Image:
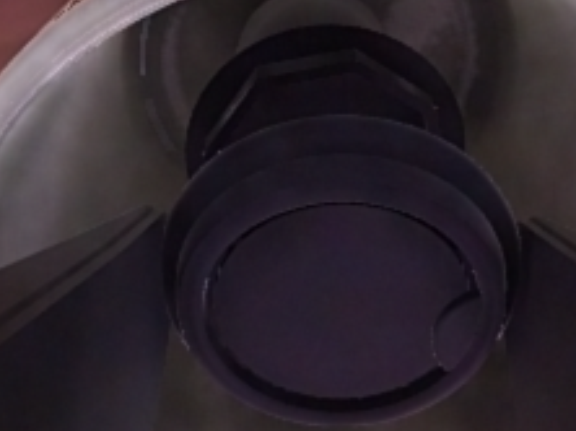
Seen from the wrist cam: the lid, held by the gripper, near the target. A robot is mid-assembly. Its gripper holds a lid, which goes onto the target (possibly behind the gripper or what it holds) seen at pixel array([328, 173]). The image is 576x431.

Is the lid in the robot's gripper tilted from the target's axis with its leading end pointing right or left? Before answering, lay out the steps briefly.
Leading end at [340, 273]
10 mm back along its center line: [342, 339]
If it were straight, that would be at [350, 338]
The difference has a component of 7.5 px left
At about 11.13 px/mm, that's 7.5 / 11.13 = 0.7 mm
Its rear end leans asin(0.7 / 10) = 4° that way, so its leading end points right
Answer: Right

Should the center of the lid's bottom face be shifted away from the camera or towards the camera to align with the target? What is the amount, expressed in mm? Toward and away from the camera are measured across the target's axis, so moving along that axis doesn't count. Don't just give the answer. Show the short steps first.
Leading end at [340, 273], target at [328, 173]
Gap along the axis ≈ 20.8 mm
Pushed straight on, it lands at [326, 170]
Its miss has a component of 3.1 px towards the camera
Scale that way ≈ 7.08 px/mm
Offset = 3.1 / 7.08 = 0.4 mm
Answer: Away, 0.4 mm

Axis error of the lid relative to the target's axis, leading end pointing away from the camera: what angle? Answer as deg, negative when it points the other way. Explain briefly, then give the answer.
Leading end at [340, 273]
10 mm back along its center line: [342, 339]
If it were straight, that would be at [350, 338]
The difference has a component of 0.1 px towards the camera
At about 8.08 px/mm, that's 0.1 / 8.08 = 0.0 mm
Its rear end leans asin(0.0 / 10) = 0° that way
Answer: 0
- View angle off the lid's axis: 37°
